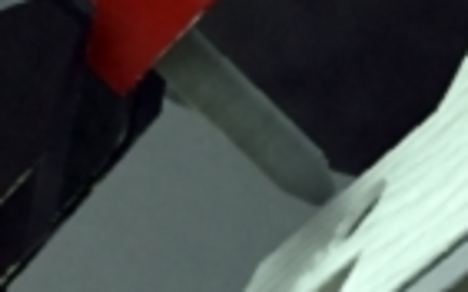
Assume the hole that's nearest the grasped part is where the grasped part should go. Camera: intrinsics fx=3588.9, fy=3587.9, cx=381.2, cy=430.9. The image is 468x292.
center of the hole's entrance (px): (357, 214)
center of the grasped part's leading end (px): (328, 198)
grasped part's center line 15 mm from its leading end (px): (226, 98)
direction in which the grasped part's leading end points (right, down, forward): [0.72, 0.69, 0.11]
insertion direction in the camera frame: [0.76, 0.60, 0.23]
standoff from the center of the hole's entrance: 1.6 mm
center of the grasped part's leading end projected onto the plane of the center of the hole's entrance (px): (340, 207)
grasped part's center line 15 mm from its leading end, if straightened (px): (218, 109)
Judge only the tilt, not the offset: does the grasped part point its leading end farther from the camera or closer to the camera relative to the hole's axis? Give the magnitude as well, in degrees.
7 degrees closer
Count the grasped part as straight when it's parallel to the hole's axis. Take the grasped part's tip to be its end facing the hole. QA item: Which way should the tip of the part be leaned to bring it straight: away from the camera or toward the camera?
The tip should be leaned 7° away from the camera.
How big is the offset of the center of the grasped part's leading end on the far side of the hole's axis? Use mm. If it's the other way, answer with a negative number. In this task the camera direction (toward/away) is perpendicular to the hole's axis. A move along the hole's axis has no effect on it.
10.2
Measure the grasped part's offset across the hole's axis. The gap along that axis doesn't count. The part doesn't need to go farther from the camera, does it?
No, it doesn't.
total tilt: 9 degrees
